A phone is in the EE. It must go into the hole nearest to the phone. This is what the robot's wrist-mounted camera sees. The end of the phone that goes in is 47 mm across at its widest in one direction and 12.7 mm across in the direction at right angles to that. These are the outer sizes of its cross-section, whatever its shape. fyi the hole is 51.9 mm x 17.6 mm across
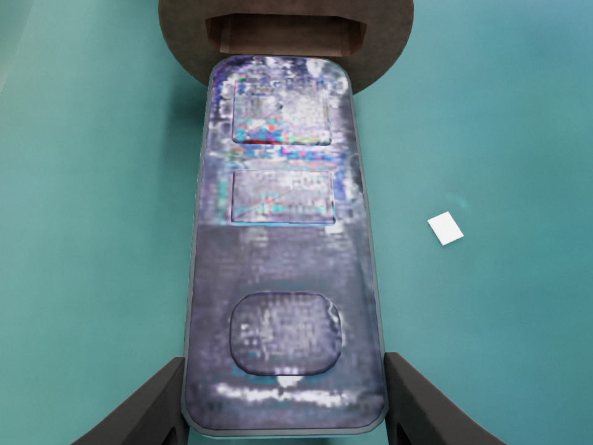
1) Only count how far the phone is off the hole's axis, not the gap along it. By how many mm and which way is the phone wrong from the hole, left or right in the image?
2 mm left
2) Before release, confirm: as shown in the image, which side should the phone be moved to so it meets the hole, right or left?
Right
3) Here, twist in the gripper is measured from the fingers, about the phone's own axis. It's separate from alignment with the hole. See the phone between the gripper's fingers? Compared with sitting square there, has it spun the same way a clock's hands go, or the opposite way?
It has spun the same way as a clock's hands, by 5°.
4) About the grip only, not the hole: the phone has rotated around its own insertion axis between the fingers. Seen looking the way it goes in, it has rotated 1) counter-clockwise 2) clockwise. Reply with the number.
2
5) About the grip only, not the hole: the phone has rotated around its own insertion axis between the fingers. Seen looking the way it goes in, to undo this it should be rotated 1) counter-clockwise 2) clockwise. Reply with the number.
1
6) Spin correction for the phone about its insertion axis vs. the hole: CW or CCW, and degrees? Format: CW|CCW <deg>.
CCW 2
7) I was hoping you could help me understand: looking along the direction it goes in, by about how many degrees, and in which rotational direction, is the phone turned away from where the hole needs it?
2° clockwise
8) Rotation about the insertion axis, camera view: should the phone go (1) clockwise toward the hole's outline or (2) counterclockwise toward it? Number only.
2
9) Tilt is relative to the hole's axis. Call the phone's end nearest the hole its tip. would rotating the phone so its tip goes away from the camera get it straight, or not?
no
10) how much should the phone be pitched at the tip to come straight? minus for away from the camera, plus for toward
+6°
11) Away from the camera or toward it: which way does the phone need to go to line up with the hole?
toward
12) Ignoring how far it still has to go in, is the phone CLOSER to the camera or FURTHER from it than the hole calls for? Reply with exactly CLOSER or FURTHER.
FURTHER
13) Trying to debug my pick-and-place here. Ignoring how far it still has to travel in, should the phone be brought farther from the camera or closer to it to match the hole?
Closer
